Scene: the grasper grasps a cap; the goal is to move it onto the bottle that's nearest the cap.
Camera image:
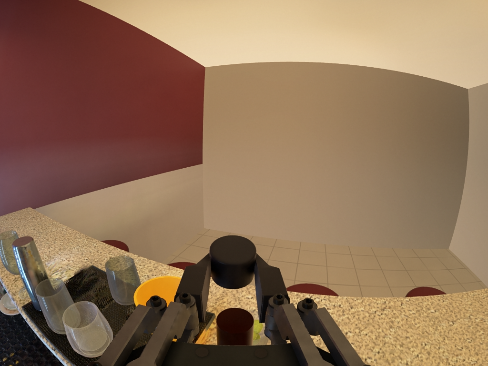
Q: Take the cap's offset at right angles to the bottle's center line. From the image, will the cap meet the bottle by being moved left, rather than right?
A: No

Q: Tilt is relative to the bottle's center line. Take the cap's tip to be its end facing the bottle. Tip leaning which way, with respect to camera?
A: Away from the camera.

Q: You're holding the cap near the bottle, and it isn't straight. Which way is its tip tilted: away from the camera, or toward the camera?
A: away

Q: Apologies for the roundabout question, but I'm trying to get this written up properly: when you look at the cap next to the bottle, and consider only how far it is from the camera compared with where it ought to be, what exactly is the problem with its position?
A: It's too far from the camera

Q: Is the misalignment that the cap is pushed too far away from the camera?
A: Yes

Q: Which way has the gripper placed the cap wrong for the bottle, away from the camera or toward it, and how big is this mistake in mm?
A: Away from the camera, 15 mm.
